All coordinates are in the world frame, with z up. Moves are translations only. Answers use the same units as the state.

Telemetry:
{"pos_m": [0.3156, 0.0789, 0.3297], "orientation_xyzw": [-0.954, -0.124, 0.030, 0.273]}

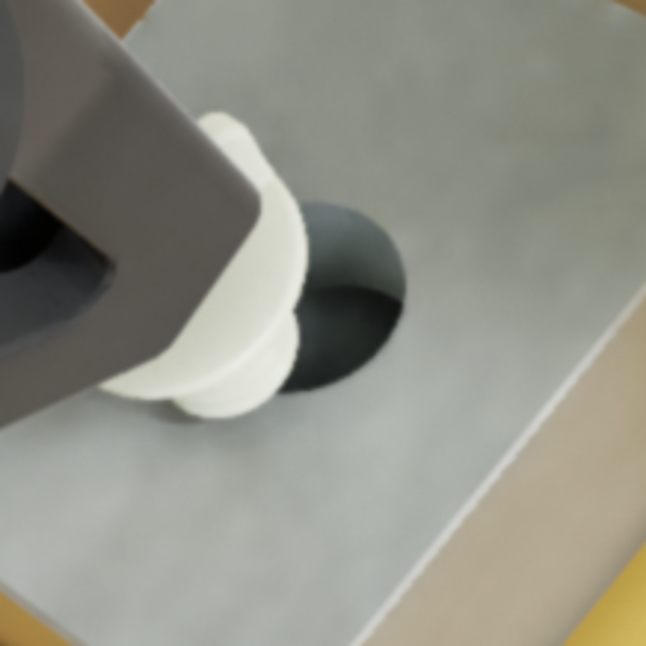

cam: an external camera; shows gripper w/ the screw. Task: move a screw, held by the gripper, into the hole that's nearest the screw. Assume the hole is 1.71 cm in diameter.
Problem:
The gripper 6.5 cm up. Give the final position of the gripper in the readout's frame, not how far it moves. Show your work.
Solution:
Now at [0.3156, 0.0789, 0.3297]
Move by [0.0000, 0.0000, 0.0650]
x: 0.3156 + 0.0000 = 0.3156
y: 0.0789 + 0.0000 = 0.0789
z: 0.3297 + 0.0650 = 0.3947
Final answer: [0.3156, 0.0789, 0.3947]

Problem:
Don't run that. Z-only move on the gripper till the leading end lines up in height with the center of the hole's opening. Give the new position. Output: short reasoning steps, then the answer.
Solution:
Now at [0.3156, 0.0789, 0.3297]
Move by [0.0000, 0.0000, -0.0035]
x: 0.3156 + 0.0000 = 0.3156
y: 0.0789 + 0.0000 = 0.0789
z: 0.3297 - 0.0035 = 0.3262
Final answer: [0.3156, 0.0789, 0.3262]
